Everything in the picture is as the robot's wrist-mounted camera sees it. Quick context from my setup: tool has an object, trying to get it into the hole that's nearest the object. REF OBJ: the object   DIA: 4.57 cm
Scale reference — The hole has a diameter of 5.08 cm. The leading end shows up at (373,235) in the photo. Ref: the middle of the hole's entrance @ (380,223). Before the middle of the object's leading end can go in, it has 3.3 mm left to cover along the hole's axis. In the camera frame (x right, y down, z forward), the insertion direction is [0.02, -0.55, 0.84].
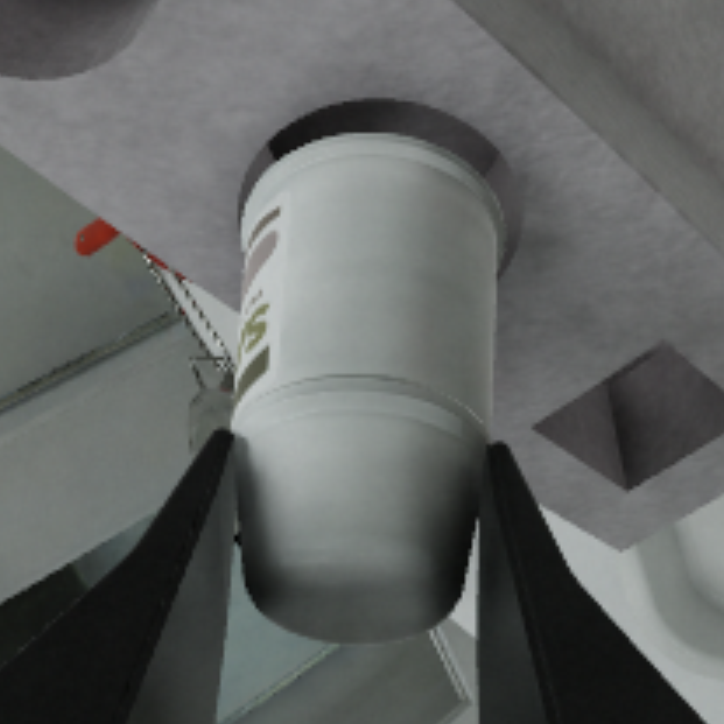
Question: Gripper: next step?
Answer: Swing the object's rear end 6 deg towards the camera, pivoting on its leading end. Then slide it straight in.
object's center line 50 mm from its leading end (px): (362,480)
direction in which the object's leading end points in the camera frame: [0.02, -0.63, 0.78]
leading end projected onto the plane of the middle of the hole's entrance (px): (373,223)
